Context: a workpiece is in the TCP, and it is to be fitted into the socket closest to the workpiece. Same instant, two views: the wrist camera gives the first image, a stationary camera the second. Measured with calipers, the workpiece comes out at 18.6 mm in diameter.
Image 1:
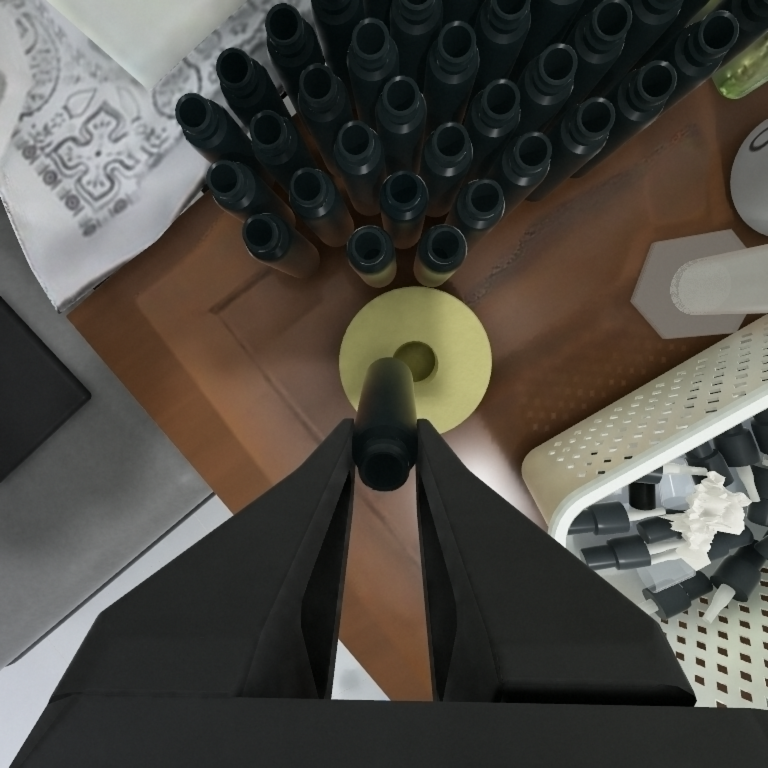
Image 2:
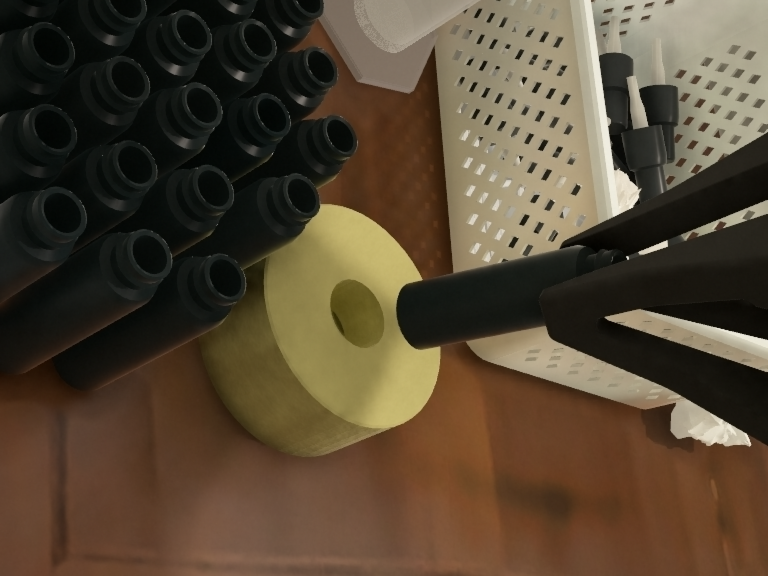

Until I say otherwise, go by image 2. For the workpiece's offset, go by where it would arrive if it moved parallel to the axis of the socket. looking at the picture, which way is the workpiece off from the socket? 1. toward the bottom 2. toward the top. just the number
1
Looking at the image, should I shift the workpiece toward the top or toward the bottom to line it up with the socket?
Shift it toward the top of the image.
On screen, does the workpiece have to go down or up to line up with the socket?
Up
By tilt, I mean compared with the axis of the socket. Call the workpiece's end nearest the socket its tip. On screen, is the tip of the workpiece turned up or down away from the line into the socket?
up
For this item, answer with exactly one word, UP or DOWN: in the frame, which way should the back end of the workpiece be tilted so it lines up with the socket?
UP
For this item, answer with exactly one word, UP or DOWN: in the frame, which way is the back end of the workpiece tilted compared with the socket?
DOWN
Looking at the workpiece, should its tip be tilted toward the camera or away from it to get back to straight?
away
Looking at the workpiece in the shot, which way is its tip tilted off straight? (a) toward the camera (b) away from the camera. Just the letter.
a
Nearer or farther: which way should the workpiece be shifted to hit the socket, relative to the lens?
Farther
